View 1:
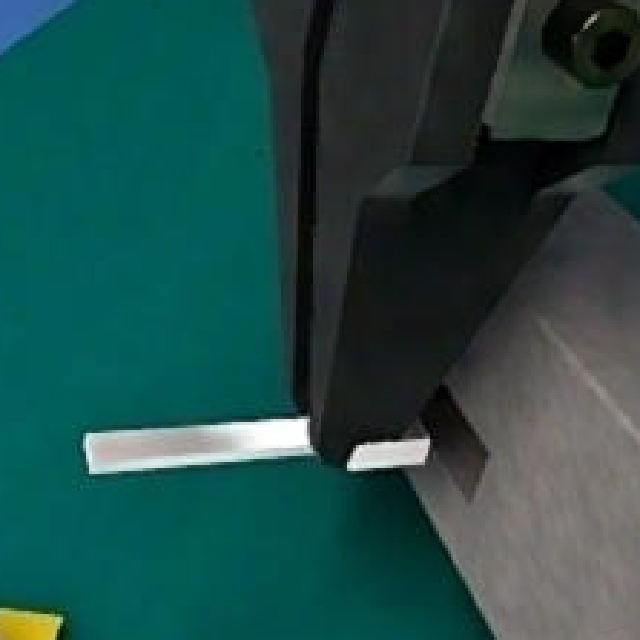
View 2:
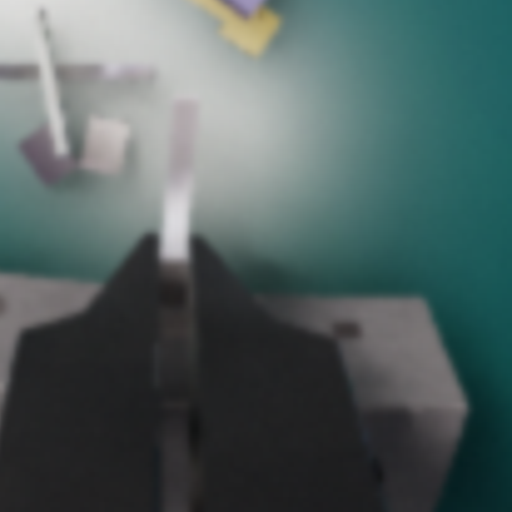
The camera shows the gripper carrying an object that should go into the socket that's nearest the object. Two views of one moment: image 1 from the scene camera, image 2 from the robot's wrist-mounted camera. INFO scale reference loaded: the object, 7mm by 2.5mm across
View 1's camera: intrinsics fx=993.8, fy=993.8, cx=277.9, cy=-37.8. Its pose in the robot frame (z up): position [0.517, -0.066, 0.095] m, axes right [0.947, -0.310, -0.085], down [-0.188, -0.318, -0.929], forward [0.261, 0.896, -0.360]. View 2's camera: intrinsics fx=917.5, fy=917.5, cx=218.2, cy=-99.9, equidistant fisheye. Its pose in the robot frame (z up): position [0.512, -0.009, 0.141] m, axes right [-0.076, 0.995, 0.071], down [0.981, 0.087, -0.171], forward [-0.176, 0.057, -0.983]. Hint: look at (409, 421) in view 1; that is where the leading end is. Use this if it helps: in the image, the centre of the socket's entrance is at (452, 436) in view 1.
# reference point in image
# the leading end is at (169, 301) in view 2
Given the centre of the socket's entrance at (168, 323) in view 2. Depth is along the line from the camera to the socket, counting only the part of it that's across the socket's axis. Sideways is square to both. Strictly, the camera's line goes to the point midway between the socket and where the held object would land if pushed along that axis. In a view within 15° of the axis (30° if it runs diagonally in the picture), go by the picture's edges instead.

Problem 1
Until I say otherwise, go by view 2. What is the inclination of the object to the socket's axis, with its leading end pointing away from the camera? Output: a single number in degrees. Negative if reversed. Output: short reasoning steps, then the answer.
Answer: If it were straight, the object would be seen about 55° from end-on
It's seen about 57° from end-on
Its rear end leans 57 - 55 = 2° further from the camera, so its leading end points nearer to the camera
Final answer: -2
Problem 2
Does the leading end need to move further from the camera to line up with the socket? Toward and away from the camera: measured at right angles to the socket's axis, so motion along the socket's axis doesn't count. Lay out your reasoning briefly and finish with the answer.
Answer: View 2: leading end at (169, 301), socket at (168, 323)
View 1: leading end at (409, 421), socket at (452, 436)
Let g be the gap along the axis, d the offset away from view 2's camera, and s the offset to the right in view 2
s ≈ -0.1 mm
In view 2 it looks 2.9 mm out along the axis: 0.8 g + 0.6 d = 2.9
In view 1 it looks -1.3 mm across the axis (down is positive): 0.7 d - 0.72 s = -1.3
Solving: g = 5.1 mm, d = -2.0 mm
Final answer: Yes
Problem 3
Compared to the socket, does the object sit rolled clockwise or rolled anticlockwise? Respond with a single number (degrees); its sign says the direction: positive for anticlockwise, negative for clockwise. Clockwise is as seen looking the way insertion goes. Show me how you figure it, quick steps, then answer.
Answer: Across its leading end, its midline runs from (142, 299) to (197, 302)
Matched to the socket, that would run from (142, 299) to (197, 303)
So it's rolled about 1° anticlockwise
Final answer: 1
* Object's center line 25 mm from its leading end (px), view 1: (127, 442)
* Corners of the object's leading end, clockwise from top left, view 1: (395, 381), (431, 438), (424, 463), (389, 404)
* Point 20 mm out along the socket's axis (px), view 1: (244, 443)
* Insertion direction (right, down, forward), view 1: [0.92, 0.15, 0.37]
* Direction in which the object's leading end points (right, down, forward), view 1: [0.93, 0.10, 0.36]
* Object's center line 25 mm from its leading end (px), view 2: (184, 122)
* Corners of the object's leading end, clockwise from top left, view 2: (142, 294), (196, 297), (197, 308), (141, 304)
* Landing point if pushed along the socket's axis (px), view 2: (166, 332)
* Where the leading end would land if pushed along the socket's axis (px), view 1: (459, 419)
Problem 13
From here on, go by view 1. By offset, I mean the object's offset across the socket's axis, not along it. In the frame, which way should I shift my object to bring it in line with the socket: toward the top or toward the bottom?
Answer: bottom
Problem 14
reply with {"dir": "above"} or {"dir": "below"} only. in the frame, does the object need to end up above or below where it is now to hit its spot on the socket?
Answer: {"dir": "below"}
